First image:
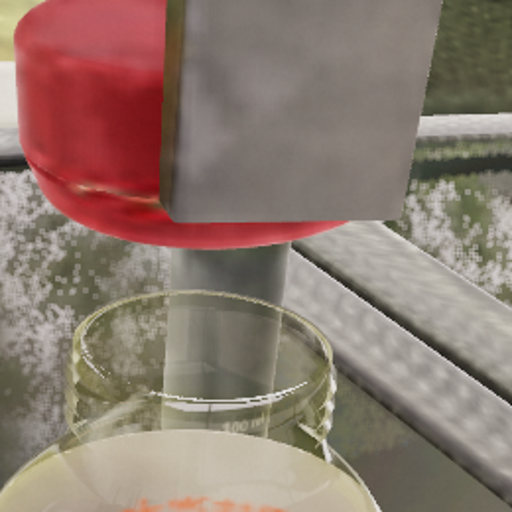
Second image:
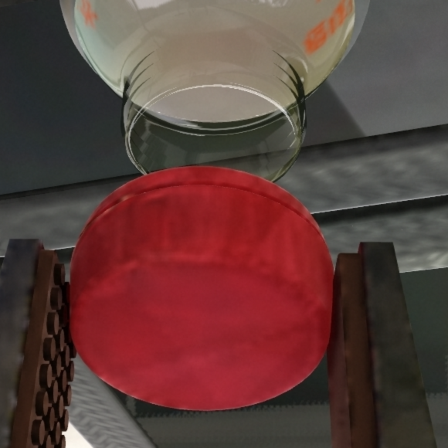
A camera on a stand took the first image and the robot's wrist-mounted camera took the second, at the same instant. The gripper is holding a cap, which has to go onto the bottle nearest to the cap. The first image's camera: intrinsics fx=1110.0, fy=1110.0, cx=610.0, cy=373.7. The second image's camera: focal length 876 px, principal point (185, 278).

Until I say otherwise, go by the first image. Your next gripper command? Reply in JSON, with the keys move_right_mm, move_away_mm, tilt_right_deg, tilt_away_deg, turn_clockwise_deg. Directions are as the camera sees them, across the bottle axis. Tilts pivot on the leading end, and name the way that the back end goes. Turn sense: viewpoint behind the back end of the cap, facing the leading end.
{"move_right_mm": -0.6, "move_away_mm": 1.5, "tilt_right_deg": 8, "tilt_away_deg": 4, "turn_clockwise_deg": 0}
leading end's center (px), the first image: (225, 180)
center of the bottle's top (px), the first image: (208, 342)
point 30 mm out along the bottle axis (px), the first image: (224, 101)
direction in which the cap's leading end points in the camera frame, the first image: [-0.10, 0.84, 0.54]
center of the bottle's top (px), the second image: (213, 145)
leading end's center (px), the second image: (202, 251)
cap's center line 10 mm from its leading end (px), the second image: (200, 301)
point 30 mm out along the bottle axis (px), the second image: (212, 298)
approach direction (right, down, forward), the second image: [0.02, -0.84, 0.53]
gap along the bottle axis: 22 mm
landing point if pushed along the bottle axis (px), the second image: (203, 145)
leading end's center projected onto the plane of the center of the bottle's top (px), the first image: (213, 348)
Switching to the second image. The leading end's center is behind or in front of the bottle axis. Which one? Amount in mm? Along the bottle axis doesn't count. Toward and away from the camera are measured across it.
0 mm
